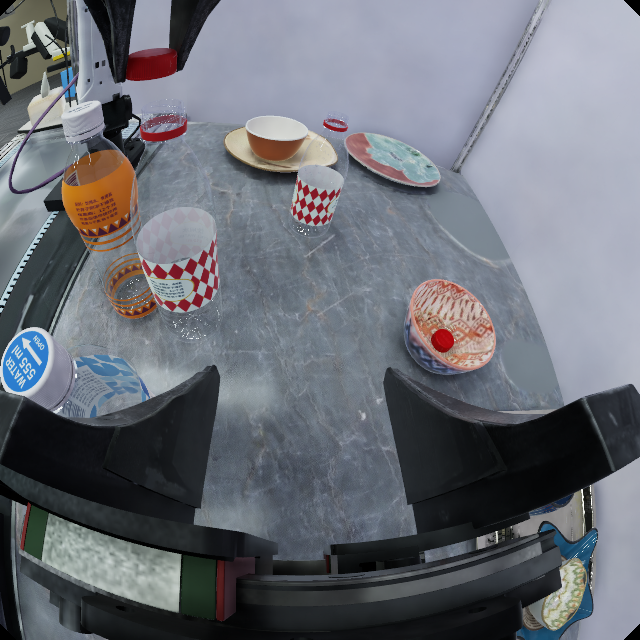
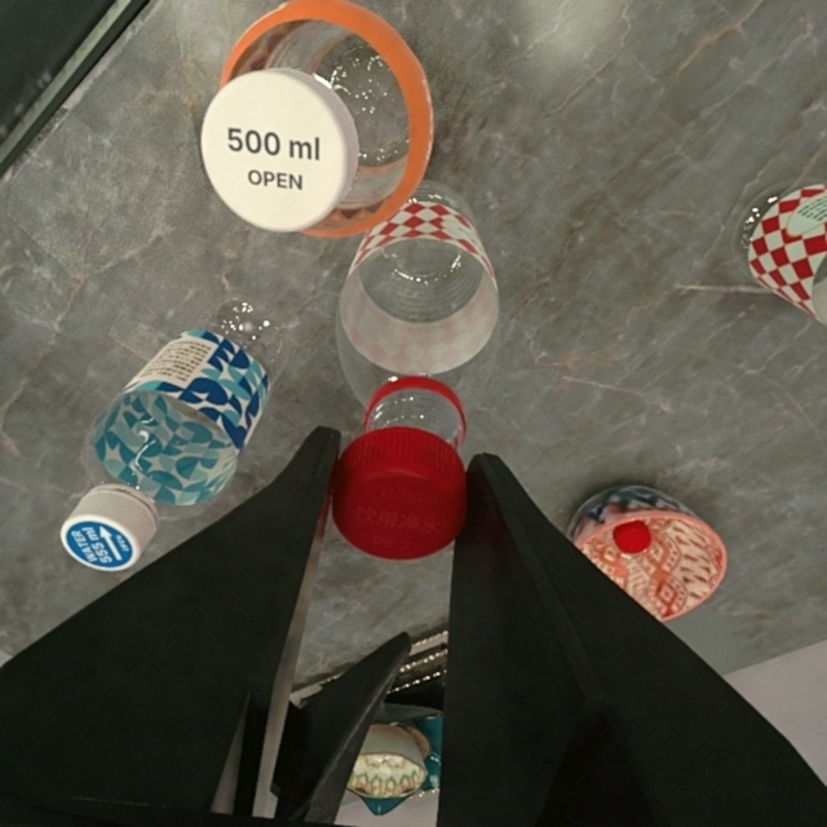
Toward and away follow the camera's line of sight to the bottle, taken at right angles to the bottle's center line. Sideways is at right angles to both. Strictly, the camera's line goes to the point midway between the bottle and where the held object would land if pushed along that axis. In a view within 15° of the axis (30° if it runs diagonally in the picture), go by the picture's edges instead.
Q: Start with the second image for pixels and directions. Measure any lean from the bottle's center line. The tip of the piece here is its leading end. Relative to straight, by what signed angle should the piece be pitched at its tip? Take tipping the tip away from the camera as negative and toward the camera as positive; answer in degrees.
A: -3.5°
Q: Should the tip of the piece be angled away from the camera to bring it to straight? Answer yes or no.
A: yes
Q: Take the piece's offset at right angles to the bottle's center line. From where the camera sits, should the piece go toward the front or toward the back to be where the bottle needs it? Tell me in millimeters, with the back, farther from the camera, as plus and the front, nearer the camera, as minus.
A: +7.6 mm
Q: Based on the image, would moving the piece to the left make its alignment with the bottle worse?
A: Yes
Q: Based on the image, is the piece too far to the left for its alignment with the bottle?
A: Yes
